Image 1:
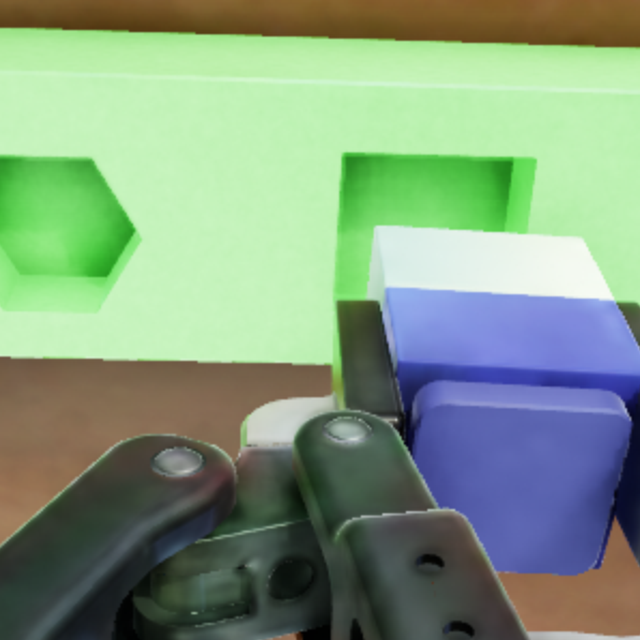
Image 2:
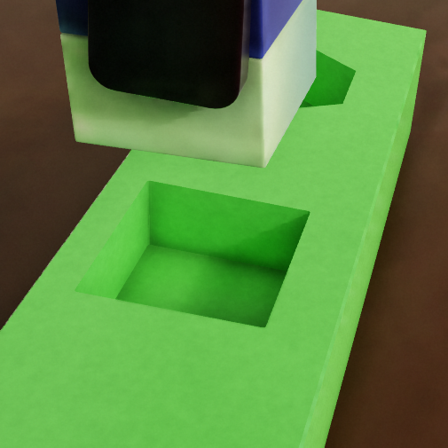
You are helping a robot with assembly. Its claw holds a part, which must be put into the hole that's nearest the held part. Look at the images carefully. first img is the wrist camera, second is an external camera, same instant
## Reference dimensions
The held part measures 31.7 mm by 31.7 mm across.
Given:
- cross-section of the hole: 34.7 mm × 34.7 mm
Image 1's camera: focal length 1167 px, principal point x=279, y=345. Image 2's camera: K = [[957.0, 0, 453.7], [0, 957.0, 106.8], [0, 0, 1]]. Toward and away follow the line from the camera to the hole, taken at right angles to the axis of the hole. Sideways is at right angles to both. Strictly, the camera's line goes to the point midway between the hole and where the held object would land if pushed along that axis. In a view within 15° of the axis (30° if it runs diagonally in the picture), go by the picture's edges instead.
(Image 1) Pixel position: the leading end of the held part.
x=463, y=321
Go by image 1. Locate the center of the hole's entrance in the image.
x=430, y=246
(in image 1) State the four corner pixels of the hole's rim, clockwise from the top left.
x=341, y=152, x=537, y=157, x=513, y=334, x=331, y=330
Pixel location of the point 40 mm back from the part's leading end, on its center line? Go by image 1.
x=506, y=475
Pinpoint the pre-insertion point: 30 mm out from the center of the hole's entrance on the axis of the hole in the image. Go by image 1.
x=456, y=315
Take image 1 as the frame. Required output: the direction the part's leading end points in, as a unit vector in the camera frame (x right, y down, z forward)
[0.00, -0.51, 0.86]
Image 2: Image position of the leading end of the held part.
x=204, y=107
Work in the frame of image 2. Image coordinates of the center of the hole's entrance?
x=201, y=248
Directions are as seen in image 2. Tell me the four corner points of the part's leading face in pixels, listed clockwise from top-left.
x=153, y=56, x=316, y=78, x=265, y=169, x=74, y=142
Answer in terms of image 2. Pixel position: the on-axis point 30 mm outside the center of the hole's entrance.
x=205, y=117
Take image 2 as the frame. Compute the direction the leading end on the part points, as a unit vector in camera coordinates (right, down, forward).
[-0.08, 0.86, 0.50]
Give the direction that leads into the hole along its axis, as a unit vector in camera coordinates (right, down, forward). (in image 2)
[-0.16, 0.84, 0.51]
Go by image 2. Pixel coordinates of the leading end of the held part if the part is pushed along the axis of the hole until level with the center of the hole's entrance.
x=200, y=250
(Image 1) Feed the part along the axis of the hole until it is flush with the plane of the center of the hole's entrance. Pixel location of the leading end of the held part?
x=434, y=246
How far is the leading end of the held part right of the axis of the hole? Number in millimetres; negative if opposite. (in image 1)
0.7
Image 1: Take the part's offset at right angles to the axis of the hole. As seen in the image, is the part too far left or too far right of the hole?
Too far right
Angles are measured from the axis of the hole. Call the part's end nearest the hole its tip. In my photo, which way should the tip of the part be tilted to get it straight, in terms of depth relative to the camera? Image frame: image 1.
Away from the camera
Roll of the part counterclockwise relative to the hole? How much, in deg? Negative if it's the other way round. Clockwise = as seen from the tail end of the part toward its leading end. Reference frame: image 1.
-1.8
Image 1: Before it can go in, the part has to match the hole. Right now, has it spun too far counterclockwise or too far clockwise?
clockwise
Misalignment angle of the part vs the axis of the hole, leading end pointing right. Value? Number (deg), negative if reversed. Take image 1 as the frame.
2.7
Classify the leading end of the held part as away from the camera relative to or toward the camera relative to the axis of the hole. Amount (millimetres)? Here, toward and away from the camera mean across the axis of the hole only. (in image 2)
Toward, 0.7 mm
